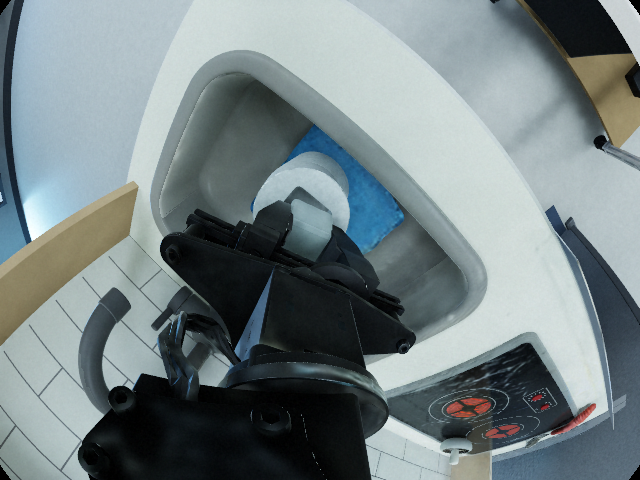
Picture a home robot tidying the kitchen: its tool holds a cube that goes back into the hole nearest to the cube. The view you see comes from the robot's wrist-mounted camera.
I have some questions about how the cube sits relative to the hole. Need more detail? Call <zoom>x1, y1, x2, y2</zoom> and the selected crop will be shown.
<zoom>240, 150, 360, 270</zoom>
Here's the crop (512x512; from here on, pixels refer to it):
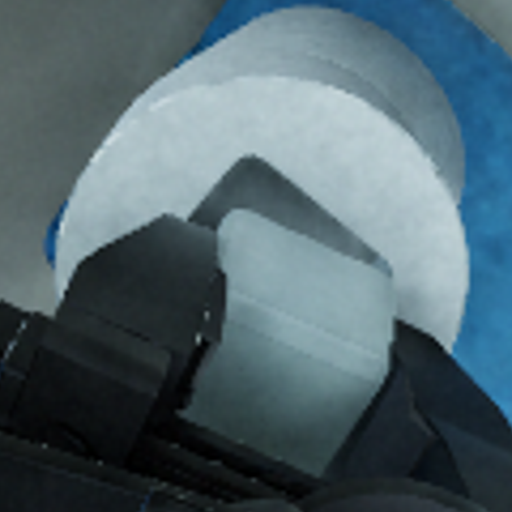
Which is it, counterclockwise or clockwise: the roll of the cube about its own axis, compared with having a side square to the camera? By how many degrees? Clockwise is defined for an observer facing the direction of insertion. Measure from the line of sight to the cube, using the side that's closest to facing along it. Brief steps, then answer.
Across its leading end, its midline runs from [197, 272] to [359, 345]
Square to the camera, that would run from [191, 292] to [367, 326]
So it's rolled about 15° clockwise
Answer: 15 degrees clockwise
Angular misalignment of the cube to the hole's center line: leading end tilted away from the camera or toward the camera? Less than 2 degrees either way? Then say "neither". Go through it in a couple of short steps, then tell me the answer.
If it were straight, the cube would be seen about 19° from end-on
It's seen about 30° from end-on
Its back end leans 30 - 19 = 11° away from the camera, so its leading end points toward the camera
Answer: toward
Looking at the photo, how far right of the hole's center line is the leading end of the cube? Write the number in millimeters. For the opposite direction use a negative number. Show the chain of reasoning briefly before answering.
Leading end at [279, 309], hole at [261, 284]
Gap along the axis ≈ 2.6 mm
Pushed straight in, it lands at [278, 302]
Its miss has a component of 17.6 px right
Scale that way ≈ 7.28 px/mm
Offset = 17.6 / 7.28 = 2.4 mm
Answer: 2.4
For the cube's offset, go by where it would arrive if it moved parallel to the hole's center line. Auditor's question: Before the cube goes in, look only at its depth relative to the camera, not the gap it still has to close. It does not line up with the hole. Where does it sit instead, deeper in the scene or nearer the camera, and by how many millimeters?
Deeper in the scene, 2.6 mm
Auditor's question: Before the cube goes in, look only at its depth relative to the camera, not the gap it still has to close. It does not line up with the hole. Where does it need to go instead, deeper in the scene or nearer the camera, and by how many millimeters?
Nearer the camera, 2.6 mm
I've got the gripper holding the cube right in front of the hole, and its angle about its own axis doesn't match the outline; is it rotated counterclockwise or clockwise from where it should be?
It's rotated 15° counterclockwise from where it should be.
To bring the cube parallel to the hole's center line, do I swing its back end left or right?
right
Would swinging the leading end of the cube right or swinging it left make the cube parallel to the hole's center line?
left
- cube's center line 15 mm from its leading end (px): [267, 369]
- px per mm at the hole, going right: 7.3
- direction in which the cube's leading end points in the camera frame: [0.05, -0.55, 0.83]
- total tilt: 12 degrees
